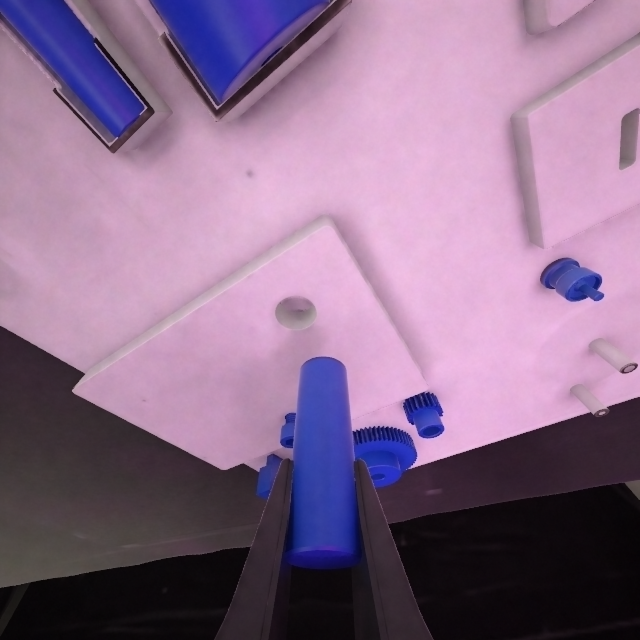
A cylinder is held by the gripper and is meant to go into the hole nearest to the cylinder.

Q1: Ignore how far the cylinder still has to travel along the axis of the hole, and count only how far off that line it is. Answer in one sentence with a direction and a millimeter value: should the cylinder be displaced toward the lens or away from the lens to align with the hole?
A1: It should be displaced 4.0 mm toward the lens.

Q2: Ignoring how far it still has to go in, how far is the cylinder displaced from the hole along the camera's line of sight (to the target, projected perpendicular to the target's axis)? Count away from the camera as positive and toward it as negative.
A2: +4.0 mm

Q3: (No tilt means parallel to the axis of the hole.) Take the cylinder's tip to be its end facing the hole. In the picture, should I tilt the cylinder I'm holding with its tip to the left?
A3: Yes

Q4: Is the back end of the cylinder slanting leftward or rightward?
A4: It slants leftward.

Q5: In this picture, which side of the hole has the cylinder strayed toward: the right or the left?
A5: It has strayed toward the right.

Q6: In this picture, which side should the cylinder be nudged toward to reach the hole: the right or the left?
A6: It should be nudged toward the left.

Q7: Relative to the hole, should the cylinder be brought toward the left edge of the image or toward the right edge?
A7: It should be brought toward the left edge.
